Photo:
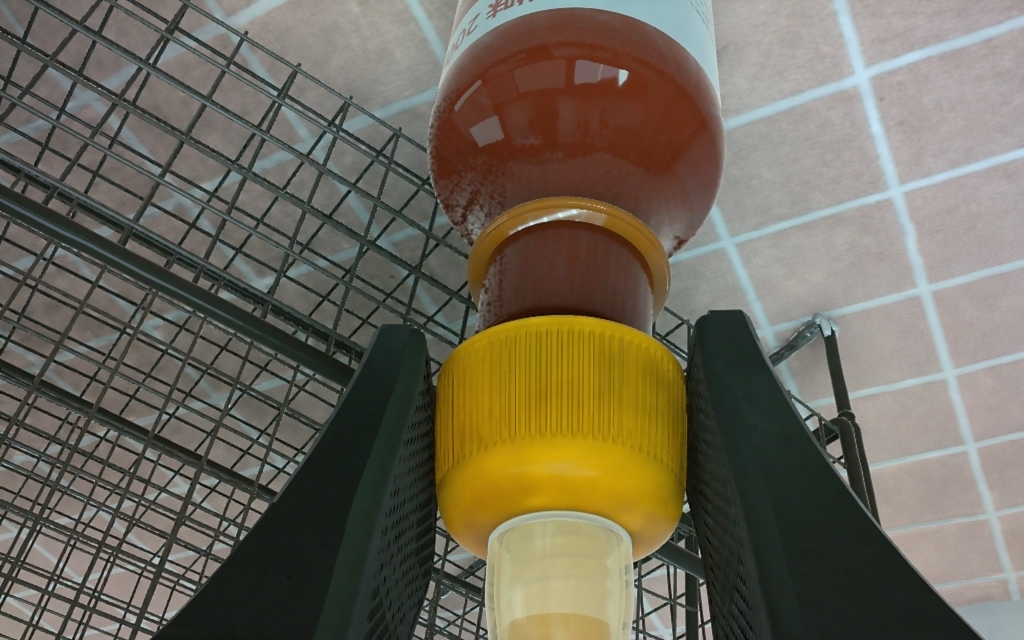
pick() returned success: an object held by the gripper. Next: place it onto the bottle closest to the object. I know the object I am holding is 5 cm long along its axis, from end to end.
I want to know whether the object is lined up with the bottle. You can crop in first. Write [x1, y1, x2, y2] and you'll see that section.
[250, 100, 790, 640]
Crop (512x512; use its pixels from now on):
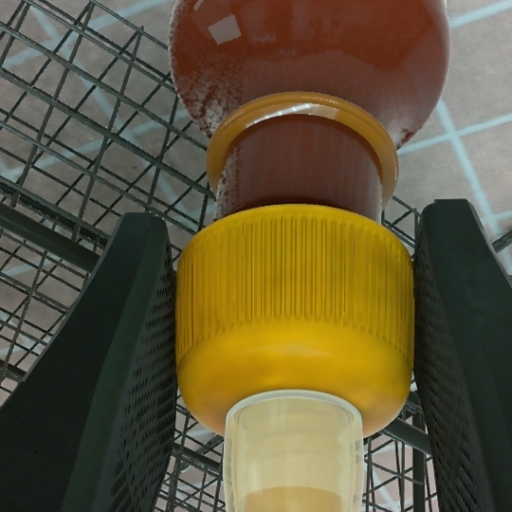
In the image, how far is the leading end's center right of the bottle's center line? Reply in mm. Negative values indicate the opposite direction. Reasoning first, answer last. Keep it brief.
Leading end at (294, 273), bottle at (293, 256)
Gap along the axis ≈ 5.0 mm
Pushed straight on, it lands at (296, 247)
Its miss has a component of 2.0 px right
Scale that way ≈ 7.02 px/mm
Offset = 2.0 / 7.02 = 0.3 mm
Final answer: 0.3
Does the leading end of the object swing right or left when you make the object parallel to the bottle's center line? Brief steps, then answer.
Leading end at (294, 273)
30 mm back along its center line: (295, 483)
If it were straight, that would be at (280, 464)
The difference has a component of 17.3 px right
At about 8.5 px/mm, that's 17.3 / 8.5 = 2.0 mm
Its rear end leans asin(2.0 / 30) = 4° that way, so its leading end points left
Final answer: Right
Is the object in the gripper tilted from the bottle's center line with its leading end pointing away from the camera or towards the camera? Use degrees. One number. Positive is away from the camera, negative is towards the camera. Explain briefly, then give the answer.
Leading end at (294, 273)
30 mm back along its center line: (295, 483)
If it were straight, that would be at (280, 464)
The difference has a component of 20.2 px away from the camera
At about 4.49 px/mm, that's 20.2 / 4.49 = 4.5 mm
Its rear end leans asin(4.5 / 30) = 9° that way, so its leading end points towards the camera
Final answer: -9
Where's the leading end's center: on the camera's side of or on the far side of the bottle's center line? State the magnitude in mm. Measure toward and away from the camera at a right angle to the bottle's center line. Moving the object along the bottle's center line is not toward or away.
2.0 mm to the camera's side
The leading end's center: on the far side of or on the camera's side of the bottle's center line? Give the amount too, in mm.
2.0 mm to the camera's side
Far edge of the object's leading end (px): (288, 332)
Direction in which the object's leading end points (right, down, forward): [0.02, -0.80, 0.60]
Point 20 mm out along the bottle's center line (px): (285, 369)
